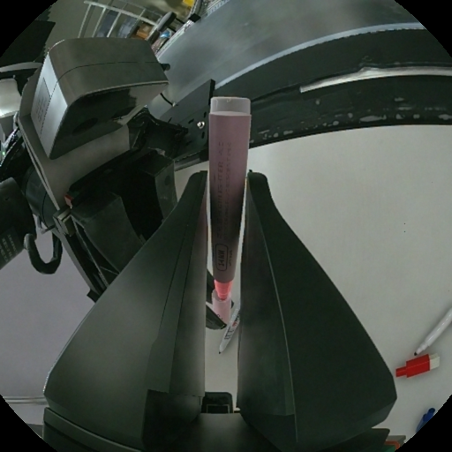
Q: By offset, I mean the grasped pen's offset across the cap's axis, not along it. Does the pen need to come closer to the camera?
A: No.
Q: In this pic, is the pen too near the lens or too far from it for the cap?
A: Too near
